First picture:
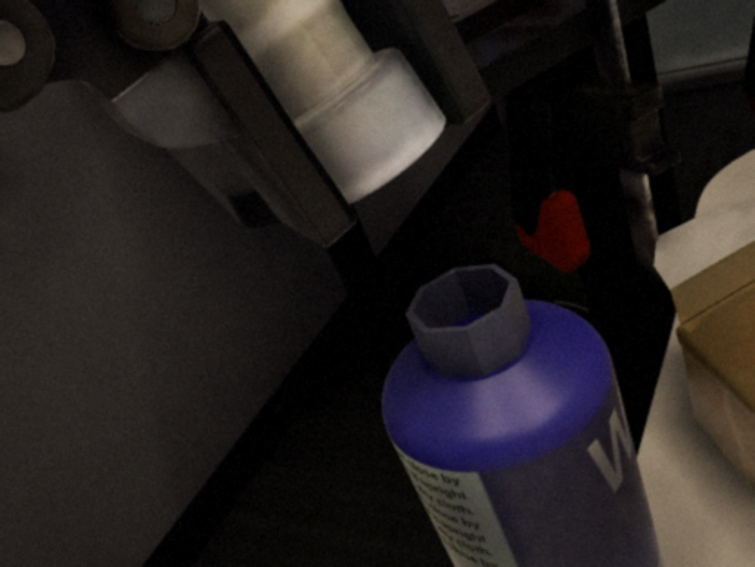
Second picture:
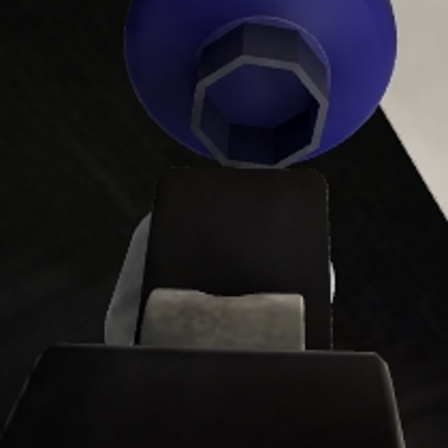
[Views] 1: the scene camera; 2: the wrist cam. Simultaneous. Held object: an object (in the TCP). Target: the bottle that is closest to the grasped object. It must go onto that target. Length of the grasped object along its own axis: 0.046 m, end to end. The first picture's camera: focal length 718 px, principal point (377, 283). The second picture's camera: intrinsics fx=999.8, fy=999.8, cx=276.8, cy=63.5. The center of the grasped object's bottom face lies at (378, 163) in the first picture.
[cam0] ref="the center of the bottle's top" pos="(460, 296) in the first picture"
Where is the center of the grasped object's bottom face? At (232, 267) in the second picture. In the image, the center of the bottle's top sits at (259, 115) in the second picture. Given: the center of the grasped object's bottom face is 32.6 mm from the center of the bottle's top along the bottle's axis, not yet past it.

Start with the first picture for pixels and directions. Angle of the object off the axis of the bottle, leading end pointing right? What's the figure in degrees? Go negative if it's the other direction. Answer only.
13
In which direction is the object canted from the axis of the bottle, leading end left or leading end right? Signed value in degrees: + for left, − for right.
-13
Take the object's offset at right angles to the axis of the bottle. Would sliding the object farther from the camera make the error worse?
Yes
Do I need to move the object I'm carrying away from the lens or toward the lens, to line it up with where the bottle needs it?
I need to move it toward the lens.
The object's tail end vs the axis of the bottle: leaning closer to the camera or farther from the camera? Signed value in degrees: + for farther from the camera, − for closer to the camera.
5
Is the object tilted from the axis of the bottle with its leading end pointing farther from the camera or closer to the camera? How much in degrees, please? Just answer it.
closer, 5°
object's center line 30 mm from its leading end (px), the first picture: (278, 18)
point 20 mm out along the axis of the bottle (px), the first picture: (429, 213)
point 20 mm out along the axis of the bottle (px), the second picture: (257, 187)
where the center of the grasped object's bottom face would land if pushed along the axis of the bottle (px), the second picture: (239, 138)
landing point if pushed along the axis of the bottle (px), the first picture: (434, 303)
